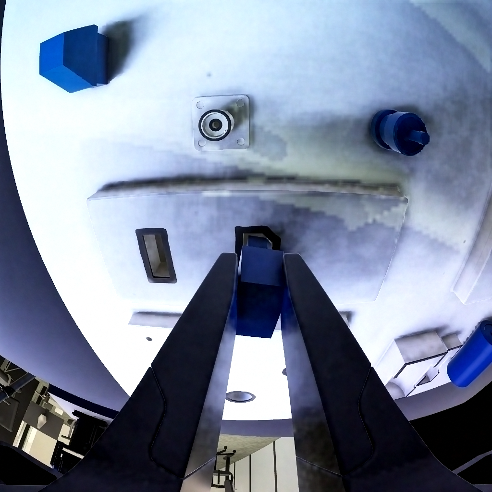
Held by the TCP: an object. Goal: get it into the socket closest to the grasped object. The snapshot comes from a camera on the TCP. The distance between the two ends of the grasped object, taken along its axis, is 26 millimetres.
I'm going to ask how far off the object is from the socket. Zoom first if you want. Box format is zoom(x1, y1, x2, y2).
zoom(180, 200, 330, 350)
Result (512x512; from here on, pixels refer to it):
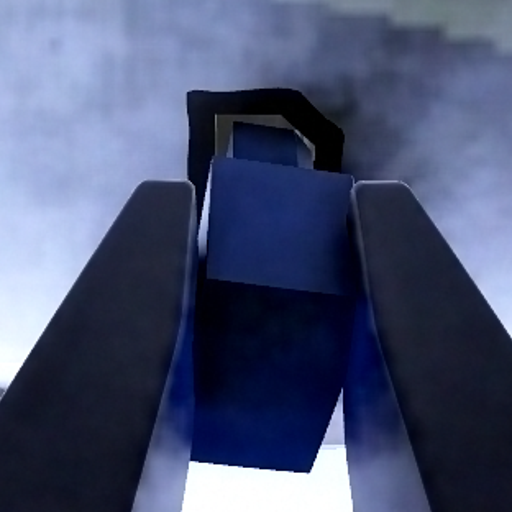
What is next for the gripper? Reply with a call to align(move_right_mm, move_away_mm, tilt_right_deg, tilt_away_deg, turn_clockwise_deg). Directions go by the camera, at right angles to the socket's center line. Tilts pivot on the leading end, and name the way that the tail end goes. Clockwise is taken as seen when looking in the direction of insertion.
align(0.5, 0.2, 1, -1, 0)
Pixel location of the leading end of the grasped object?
(259, 196)
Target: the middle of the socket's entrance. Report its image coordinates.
(264, 193)
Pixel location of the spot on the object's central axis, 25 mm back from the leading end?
(262, 379)
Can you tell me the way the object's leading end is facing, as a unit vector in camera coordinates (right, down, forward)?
[0.02, -0.54, 0.84]
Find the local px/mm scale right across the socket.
9.7
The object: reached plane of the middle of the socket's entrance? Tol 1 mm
Yes
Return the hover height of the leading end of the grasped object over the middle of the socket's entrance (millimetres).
1 mm
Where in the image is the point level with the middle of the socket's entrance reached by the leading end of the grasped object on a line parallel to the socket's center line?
(259, 192)
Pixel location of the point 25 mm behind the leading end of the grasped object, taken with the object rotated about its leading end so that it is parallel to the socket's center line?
(268, 374)
